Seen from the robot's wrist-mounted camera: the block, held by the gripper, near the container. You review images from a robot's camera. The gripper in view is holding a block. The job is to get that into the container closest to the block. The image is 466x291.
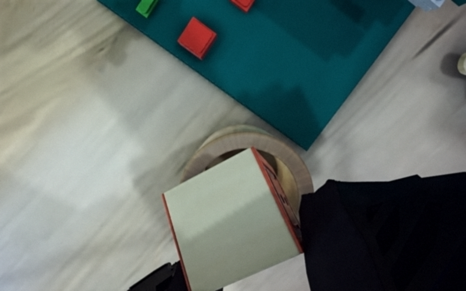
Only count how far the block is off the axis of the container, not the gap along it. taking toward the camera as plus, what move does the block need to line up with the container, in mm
+2 mm
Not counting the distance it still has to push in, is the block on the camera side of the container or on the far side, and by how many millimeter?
On the far side, 2 mm.
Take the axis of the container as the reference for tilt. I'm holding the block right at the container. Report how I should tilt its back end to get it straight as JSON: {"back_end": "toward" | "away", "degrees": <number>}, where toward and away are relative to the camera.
{"back_end": "away", "degrees": 29}
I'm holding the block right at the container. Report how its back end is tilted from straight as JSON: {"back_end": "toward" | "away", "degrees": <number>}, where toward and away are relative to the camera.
{"back_end": "toward", "degrees": 29}
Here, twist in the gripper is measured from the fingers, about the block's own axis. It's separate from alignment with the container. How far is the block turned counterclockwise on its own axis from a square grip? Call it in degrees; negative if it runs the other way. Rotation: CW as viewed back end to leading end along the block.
0
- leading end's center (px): (252, 221)
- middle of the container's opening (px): (246, 200)
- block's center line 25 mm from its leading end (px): (228, 219)
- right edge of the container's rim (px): (298, 190)
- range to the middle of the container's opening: 11.1 cm
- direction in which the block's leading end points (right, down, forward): [0.33, 0.29, 0.90]
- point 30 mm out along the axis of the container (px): (252, 234)
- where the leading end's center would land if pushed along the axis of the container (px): (248, 204)
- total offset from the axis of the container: 0.2 cm
